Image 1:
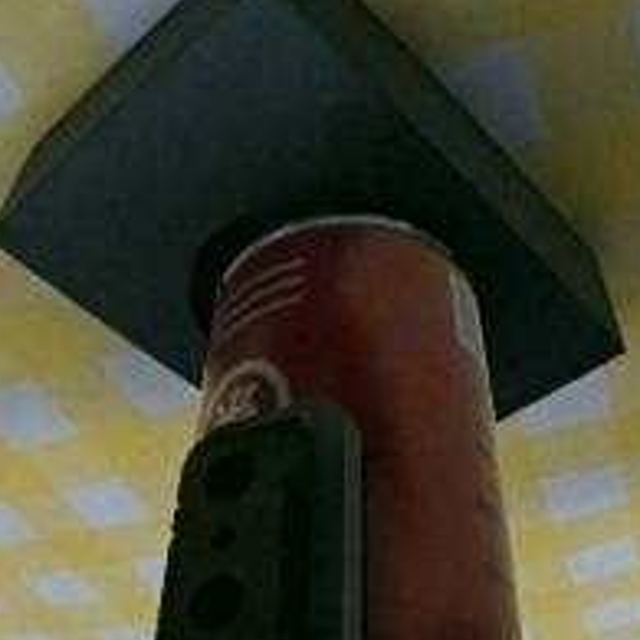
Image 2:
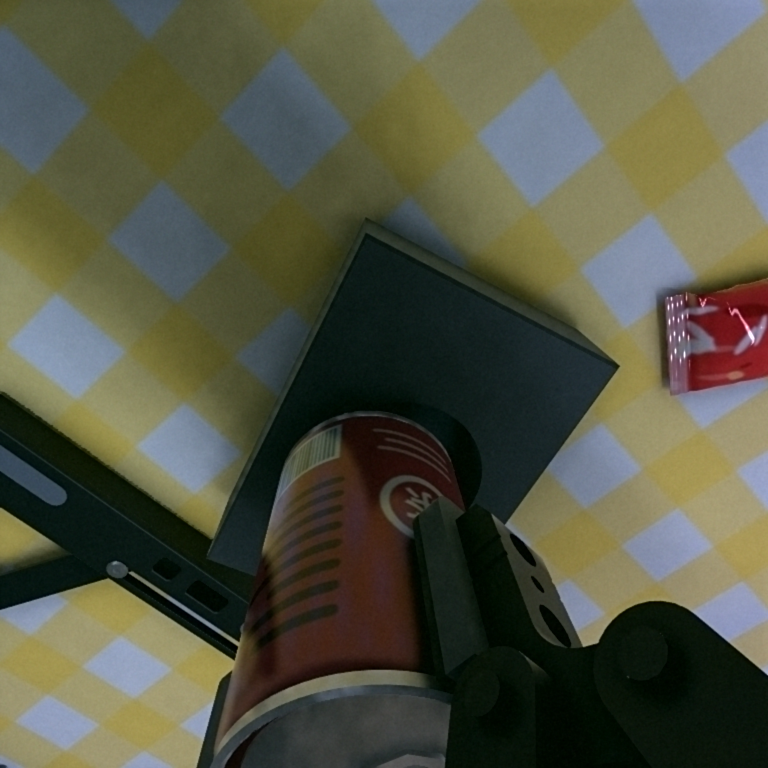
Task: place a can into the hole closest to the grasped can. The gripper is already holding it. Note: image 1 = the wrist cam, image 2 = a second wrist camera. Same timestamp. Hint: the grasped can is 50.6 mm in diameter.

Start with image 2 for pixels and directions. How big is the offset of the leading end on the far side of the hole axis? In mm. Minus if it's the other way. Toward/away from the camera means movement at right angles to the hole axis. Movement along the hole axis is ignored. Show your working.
Image 2: leading end at (368, 486), hole at (401, 475)
Image 1: leading end at (346, 313), hole at (308, 300)
Let g be the gap along the axis, d the offset away from image 2's camera, and s the offset to the right in image 2
s ≈ -10.2 mm
In image 2 it looks 1.9 mm out along the axis: 0.54 g + 0.84 d + 0.04 s = 1.9
In image 1 it looks 2.1 mm out along the axis: 0.68 g - 0.17 d + 0.71 s = 2.1
Solving: g = 12.4 mm, d = -5.2 mm
Answer: -5.2

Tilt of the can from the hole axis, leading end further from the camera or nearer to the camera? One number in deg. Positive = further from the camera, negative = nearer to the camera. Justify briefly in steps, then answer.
Leading end at (368, 486)
50 mm back along its center line: (371, 620)
If it were straight, that would be at (370, 622)
The difference has a component of 1.3 px nearer to the camera
At about 3.6 px/mm, that's 1.3 / 3.6 = 0.4 mm
Its tail end leans asin(0.4 / 50) = 0° that way
Answer: 0

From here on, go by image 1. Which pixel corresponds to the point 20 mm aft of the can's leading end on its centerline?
(345, 391)

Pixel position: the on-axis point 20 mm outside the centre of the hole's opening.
(304, 370)

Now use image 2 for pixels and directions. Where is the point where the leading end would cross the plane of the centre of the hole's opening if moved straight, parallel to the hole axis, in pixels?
(368, 463)

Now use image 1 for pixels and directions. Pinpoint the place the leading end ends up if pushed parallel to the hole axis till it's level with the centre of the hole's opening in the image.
(346, 271)

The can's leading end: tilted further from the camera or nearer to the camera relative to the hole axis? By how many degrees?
0 degrees
